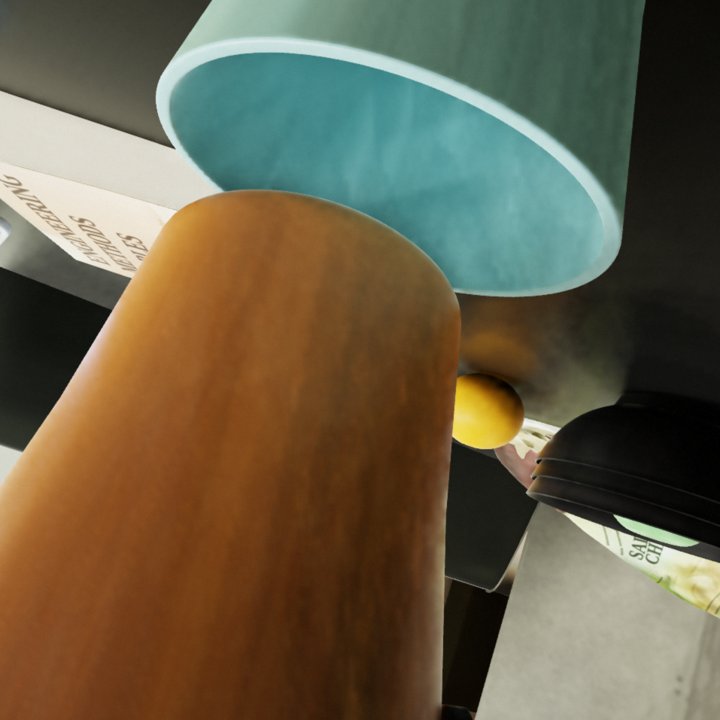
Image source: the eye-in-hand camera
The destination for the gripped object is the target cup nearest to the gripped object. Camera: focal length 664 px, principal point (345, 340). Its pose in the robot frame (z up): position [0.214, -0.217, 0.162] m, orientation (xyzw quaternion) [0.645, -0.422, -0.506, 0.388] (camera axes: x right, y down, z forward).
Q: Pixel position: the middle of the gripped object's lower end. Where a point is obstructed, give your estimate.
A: (313, 279)

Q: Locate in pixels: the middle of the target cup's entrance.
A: (377, 202)

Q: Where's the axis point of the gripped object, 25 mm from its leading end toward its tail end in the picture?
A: (277, 393)

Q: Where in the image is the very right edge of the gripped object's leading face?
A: (446, 322)

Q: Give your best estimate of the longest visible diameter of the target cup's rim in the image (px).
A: 457

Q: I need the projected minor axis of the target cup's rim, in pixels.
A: 190

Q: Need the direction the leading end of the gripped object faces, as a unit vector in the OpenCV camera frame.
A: [0.24, -0.87, 0.44]

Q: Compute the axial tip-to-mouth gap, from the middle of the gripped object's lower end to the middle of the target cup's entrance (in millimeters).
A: 11.3

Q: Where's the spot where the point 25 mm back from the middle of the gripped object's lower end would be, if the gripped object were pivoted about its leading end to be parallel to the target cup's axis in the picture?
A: (269, 399)

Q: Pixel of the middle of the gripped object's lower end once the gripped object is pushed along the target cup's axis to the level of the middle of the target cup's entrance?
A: (332, 229)

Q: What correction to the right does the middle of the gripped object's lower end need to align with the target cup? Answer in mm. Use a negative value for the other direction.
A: +6.2

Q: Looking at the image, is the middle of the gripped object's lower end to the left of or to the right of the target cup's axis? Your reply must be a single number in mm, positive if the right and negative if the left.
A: -6.2

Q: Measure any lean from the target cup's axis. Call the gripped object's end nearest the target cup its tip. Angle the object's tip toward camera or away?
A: toward

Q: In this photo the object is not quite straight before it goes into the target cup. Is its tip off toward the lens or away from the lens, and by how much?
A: Away from the lens, 15°

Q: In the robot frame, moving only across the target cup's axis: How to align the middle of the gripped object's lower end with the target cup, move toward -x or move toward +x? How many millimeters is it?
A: 20.9 mm +x

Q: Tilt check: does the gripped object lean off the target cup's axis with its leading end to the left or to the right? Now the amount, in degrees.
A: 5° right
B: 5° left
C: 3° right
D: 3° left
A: D

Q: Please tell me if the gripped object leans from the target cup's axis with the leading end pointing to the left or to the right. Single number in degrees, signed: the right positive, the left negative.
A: -3

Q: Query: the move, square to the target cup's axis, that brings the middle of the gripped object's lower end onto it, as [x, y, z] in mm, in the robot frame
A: [20.9, -5.8, 0.0]

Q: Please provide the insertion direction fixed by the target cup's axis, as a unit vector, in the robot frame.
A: [0.00, 0.00, -1.00]

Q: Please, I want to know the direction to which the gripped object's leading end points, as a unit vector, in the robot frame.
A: [-0.27, 0.04, -0.96]

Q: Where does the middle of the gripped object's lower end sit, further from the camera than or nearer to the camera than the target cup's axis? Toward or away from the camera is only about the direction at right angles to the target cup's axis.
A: Further

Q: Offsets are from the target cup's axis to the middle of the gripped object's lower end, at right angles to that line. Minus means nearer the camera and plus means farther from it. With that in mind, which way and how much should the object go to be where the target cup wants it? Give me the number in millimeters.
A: -20.8 mm
